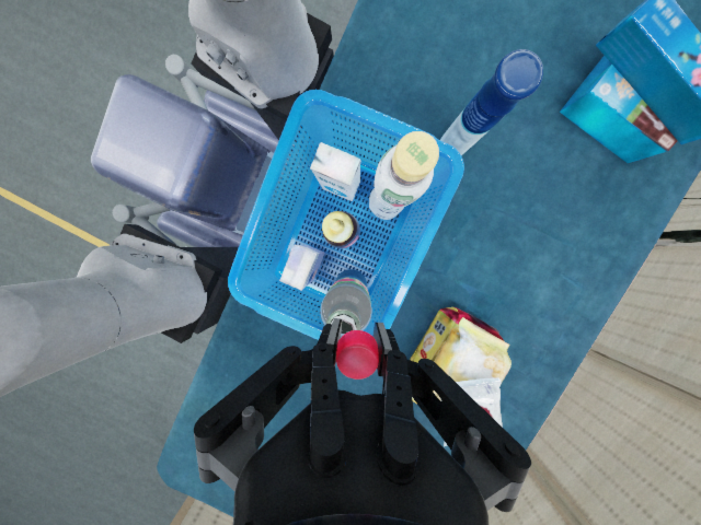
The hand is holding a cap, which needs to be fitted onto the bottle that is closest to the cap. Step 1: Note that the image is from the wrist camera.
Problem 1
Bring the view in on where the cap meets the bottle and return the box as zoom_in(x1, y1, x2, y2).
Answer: zoom_in(310, 280, 420, 390)
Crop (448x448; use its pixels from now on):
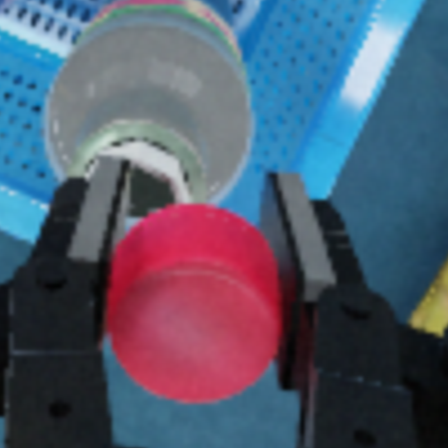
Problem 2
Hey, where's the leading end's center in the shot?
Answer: [193, 276]
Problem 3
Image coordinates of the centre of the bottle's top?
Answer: [130, 215]
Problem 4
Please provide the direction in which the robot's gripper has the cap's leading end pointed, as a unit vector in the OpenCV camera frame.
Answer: [0.03, -0.24, 0.97]
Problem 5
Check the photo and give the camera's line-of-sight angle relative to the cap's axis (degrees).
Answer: 36°
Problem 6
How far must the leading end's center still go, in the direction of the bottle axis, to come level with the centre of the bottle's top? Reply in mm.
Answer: 25.0 mm
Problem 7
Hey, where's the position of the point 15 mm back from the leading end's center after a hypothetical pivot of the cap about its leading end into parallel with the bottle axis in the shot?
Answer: [193, 320]
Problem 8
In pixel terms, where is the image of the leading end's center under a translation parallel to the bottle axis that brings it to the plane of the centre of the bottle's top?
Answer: [194, 218]
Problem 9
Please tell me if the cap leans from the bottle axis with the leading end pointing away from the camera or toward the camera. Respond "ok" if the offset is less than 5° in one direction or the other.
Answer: toward
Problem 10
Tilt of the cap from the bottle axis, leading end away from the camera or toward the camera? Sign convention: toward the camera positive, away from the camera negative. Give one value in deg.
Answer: 9
